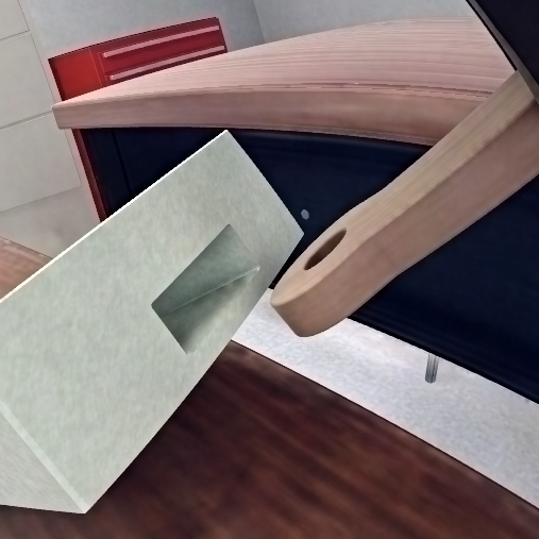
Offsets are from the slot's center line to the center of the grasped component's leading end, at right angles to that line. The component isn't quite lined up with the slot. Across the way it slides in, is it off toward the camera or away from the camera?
away
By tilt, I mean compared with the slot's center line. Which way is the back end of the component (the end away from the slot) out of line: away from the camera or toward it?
Toward it
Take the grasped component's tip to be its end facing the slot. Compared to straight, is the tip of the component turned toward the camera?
No
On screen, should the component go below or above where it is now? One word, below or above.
above
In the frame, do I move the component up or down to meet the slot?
up
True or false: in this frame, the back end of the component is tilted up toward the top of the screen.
True
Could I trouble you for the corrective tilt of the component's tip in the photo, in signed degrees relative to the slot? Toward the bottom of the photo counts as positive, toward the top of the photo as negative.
-8°
